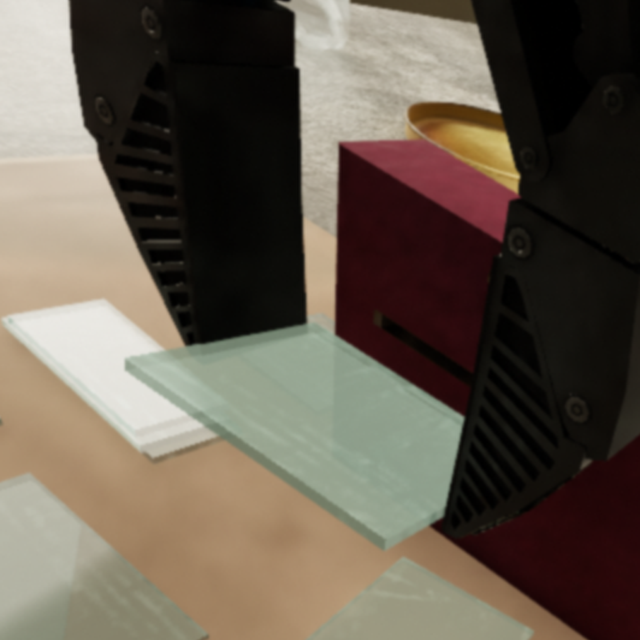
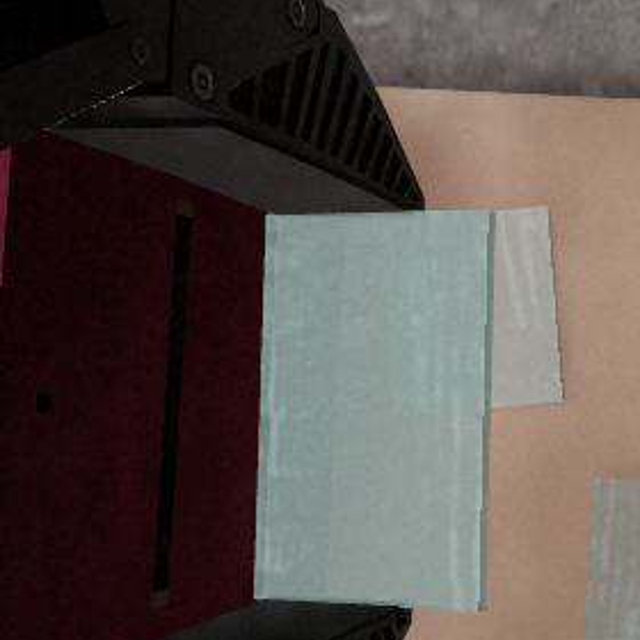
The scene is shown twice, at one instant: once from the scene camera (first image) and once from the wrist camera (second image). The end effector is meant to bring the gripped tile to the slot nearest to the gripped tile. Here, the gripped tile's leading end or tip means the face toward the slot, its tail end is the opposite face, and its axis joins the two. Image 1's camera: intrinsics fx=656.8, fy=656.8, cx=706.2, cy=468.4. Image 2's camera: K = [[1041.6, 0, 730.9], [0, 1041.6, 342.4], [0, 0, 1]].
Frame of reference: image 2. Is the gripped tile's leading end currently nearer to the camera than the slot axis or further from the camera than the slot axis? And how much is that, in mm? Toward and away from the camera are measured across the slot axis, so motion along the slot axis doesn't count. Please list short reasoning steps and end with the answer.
Image 2: leading end at [265, 405], slot at [172, 401]
Image 1: leading end at [417, 392], slot at [475, 382]
Let g be the gap along the axis, d the offset away from image 2's camera, and s the offset downward in image 2
s ≈ -0.1 mm
In image 2 it looks 15.3 mm out along the axis: 0.83 g + 0.56 d = 15.3
In image 1 it looks -3.5 mm across the axis (down is positive): 0.64 d - 0.77 s = -3.5
Solving: g = 22.2 mm, d = -5.6 mm
Answer: 5.6 mm nearer
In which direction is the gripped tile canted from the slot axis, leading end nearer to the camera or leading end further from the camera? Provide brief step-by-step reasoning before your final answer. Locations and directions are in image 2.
Leading end at [265, 405]
30 mm back along its center line: [412, 407]
If it were straight, that would be at [419, 411]
The difference has a component of 6.3 px nearer to the camera
At about 2.18 px/mm, that's 6.3 / 2.18 = 2.9 mm
Its tail end leans asin(2.9 / 30) = 6° that way, so its leading end points further from the camera
Answer: Further
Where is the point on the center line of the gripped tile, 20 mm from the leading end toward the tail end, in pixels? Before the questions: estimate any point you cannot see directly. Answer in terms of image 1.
[352, 415]
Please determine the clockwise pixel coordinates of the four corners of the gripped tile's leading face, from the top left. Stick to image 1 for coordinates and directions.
[314, 322], [529, 458], [527, 468], [313, 332]
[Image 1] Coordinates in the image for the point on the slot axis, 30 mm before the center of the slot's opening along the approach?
[390, 420]
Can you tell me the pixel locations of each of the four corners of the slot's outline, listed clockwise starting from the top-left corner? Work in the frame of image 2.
[177, 213], [192, 217], [168, 588], [152, 593]
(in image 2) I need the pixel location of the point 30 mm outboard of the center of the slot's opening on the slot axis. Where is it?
[319, 407]
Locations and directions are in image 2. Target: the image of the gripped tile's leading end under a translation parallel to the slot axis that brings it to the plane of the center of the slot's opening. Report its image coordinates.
[154, 400]
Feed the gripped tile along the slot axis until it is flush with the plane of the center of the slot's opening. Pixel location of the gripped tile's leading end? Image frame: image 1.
[479, 367]
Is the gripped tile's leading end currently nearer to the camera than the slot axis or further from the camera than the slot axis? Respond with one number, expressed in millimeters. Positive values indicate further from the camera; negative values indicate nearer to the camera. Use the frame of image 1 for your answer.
-4.3
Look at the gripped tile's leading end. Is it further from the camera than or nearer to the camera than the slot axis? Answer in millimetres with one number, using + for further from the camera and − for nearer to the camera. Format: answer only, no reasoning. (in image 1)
-4.3
